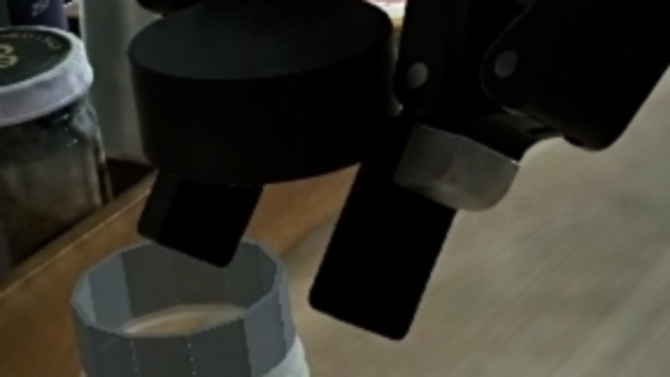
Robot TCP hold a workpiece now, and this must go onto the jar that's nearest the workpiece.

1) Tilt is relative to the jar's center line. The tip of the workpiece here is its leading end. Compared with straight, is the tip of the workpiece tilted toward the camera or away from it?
The tip is tilted 2° toward the camera.

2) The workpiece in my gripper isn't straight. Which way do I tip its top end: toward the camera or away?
Toward the camera.

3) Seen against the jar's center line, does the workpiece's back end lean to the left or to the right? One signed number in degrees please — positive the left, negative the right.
-1

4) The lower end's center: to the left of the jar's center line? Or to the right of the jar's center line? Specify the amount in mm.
22.0 mm right

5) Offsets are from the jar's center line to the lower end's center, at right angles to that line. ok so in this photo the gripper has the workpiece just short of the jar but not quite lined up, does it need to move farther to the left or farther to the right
farther to the left

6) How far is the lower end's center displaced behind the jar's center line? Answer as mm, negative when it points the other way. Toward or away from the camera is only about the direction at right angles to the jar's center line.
-6.4

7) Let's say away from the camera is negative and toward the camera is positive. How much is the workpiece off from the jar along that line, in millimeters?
+6.4 mm

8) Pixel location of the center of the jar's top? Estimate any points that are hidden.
(177, 282)

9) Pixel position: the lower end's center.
(271, 134)

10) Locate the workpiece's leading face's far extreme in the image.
(261, 89)

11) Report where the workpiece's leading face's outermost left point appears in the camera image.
(141, 151)

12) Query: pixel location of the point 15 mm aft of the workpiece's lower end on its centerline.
(262, 58)

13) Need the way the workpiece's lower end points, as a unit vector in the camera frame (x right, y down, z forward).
[0.13, 0.90, 0.43]

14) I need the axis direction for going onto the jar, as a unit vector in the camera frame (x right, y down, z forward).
[0.14, 0.88, 0.46]

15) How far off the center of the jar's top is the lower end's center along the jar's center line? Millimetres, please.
31.4 mm

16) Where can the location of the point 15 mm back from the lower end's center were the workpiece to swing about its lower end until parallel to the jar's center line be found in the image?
(261, 59)

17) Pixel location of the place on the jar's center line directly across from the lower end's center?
(154, 138)

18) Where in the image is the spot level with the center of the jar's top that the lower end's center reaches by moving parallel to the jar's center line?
(291, 281)
